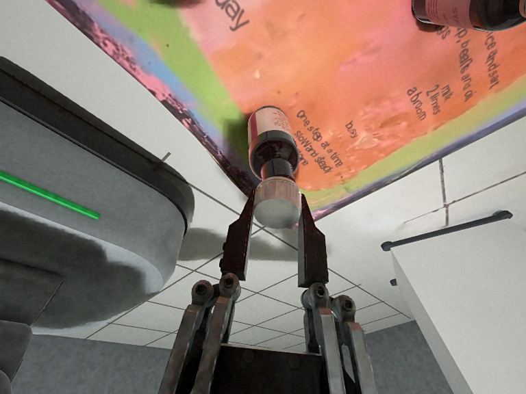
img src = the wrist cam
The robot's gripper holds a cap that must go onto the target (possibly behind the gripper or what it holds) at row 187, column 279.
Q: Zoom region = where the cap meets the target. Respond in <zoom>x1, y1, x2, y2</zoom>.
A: <zoom>230, 120, 330, 220</zoom>
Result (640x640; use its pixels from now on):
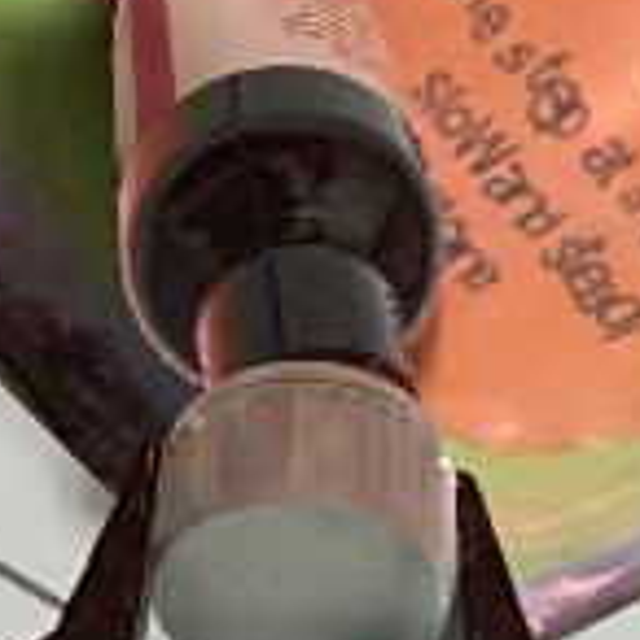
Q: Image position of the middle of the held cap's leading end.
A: (306,465)
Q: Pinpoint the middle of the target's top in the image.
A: (317,430)
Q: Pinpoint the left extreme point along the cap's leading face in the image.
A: (170,475)
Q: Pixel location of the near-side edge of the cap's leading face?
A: (286,358)
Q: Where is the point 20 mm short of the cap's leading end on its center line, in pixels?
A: (299,600)
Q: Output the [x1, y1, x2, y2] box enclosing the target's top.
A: [213, 347, 421, 504]
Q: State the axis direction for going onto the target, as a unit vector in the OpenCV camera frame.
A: [-0.07, -0.69, 0.72]
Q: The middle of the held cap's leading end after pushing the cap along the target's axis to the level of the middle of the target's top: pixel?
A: (300,432)
